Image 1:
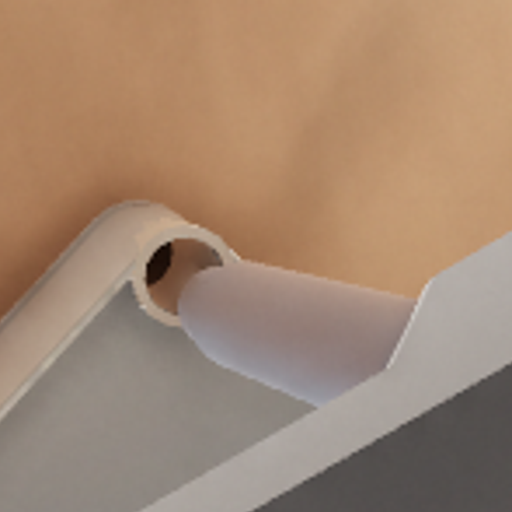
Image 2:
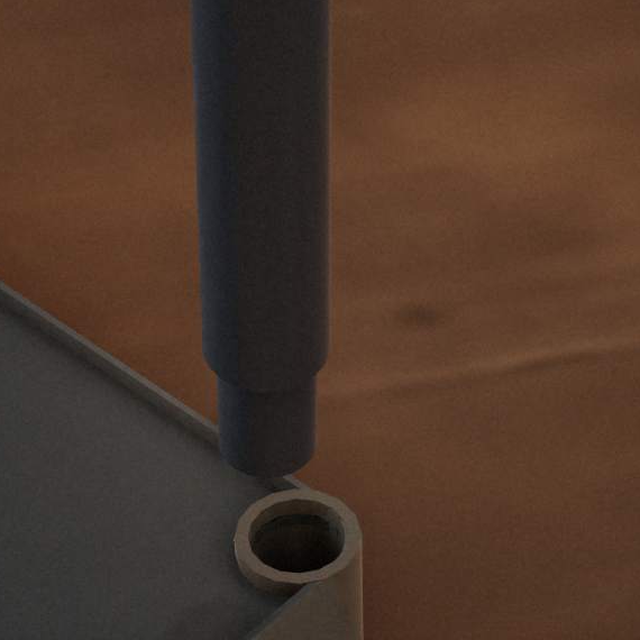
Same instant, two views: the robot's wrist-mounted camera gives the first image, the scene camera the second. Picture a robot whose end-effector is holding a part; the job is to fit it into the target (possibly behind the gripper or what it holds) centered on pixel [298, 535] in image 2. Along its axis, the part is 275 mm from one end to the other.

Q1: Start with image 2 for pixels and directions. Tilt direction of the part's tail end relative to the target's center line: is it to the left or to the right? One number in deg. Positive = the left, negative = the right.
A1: -0.9
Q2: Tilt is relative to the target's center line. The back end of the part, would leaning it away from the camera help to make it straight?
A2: Yes
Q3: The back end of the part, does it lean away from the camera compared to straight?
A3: No
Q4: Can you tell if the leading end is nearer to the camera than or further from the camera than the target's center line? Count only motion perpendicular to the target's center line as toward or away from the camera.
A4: Nearer
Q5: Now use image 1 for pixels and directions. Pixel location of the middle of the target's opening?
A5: (185, 276)
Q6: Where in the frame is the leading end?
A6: (218, 306)
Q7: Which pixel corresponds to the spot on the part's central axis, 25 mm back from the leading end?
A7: (252, 318)
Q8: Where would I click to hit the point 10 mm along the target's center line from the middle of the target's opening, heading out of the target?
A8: (195, 280)
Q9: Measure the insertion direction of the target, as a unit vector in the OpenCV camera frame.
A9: [-0.38, 0.02, 0.92]
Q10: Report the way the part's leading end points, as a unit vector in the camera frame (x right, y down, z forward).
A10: [-0.41, 0.03, 0.91]
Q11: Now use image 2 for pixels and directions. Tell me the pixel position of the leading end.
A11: (267, 440)
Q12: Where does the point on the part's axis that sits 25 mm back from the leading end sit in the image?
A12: (265, 304)
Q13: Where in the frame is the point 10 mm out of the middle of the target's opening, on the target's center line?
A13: (296, 483)
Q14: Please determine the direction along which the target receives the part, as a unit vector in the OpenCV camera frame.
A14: [0.03, 0.71, 0.70]
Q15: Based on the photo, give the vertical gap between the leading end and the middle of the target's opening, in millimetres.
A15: 20
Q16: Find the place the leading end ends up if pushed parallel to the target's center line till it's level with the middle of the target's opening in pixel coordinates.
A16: (272, 547)
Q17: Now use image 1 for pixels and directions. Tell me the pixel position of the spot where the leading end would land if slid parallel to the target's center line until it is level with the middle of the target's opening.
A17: (197, 296)
